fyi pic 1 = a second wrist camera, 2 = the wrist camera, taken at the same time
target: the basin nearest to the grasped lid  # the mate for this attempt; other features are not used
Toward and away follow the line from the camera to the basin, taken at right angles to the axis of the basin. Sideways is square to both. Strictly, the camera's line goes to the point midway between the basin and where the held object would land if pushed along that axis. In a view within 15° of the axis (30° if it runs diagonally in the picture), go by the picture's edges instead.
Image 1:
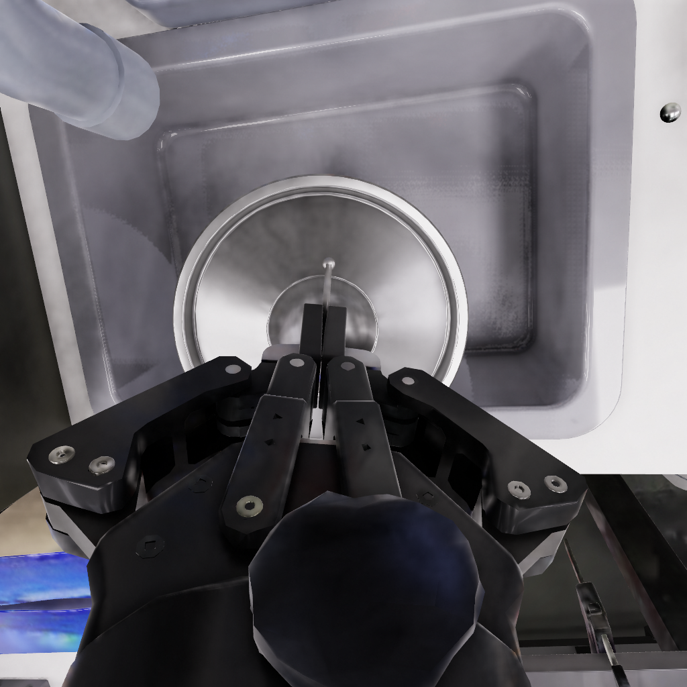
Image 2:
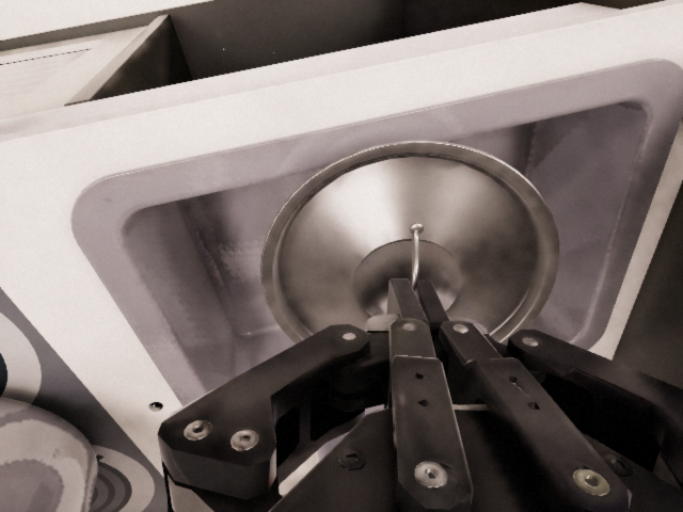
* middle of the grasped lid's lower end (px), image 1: (322, 324)
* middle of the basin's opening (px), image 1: (314, 244)
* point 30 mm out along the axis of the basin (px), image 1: (297, 248)
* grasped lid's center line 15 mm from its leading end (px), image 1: (322, 334)
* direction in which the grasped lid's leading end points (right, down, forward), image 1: [-0.04, -0.29, 0.96]
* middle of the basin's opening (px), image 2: (405, 297)
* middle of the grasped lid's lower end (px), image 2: (404, 271)
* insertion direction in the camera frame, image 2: [-0.19, -0.58, 0.79]
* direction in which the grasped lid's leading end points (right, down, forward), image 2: [0.02, -0.56, 0.83]
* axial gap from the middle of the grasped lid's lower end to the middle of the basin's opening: 18 mm
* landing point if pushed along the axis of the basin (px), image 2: (392, 247)
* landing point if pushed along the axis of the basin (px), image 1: (330, 316)
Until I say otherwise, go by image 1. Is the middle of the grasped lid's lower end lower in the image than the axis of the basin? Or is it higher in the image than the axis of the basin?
lower
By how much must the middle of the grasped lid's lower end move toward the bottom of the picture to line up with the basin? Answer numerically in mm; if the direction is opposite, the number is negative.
-32
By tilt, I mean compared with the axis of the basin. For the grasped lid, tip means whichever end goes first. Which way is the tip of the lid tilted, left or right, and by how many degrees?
Left, 12.3 degrees
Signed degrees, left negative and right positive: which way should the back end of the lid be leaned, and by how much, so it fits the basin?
-12.3°
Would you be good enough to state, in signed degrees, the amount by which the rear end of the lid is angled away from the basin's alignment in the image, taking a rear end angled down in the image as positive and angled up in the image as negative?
+3.0°
